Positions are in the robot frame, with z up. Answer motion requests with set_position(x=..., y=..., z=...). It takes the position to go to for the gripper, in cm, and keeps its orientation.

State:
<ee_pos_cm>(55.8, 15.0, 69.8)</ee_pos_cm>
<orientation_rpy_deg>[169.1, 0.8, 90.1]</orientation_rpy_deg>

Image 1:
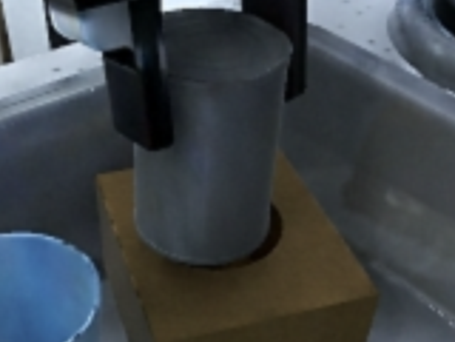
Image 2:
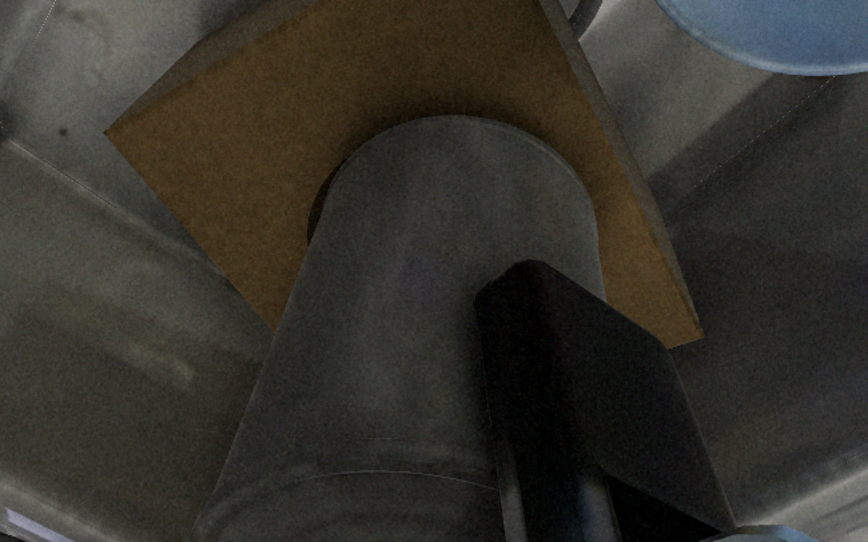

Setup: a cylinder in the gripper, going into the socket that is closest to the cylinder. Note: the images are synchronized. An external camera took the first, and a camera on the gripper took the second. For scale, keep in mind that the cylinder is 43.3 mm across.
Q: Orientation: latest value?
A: [169.1, 0.8, 90.1]

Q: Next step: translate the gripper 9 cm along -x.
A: set_position(x=46.8, y=15.0, z=69.8)
